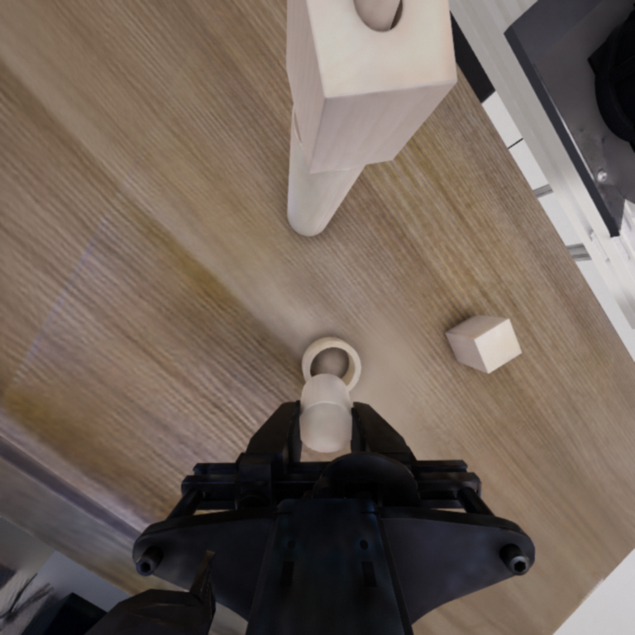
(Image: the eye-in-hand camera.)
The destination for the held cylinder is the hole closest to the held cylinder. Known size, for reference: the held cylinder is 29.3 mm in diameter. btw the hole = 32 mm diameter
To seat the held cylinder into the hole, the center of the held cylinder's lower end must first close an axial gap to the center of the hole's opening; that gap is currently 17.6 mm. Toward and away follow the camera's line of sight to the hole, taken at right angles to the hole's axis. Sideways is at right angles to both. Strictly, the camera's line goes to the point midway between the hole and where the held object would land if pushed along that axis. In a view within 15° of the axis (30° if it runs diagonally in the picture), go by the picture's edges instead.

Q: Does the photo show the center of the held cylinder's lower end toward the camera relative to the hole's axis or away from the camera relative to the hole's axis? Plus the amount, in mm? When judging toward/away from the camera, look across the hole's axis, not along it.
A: away, 4.6 mm
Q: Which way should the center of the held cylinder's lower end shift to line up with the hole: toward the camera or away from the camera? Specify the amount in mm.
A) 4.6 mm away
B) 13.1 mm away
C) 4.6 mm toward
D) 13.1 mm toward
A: C
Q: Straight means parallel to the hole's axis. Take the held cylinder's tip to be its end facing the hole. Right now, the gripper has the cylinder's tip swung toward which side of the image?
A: Right
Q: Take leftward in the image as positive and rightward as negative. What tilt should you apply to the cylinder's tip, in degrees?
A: 11.3°
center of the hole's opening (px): (333, 369)
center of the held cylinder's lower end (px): (325, 394)
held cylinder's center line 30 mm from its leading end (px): (325, 427)
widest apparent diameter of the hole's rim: 47 px
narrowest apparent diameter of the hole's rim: 43 px
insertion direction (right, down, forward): [-0.15, -0.11, 0.98]
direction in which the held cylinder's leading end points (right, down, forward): [0.02, -0.20, 0.98]
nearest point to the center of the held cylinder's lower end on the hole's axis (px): (339, 379)
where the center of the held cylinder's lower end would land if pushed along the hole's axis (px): (320, 383)
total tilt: 11.3°
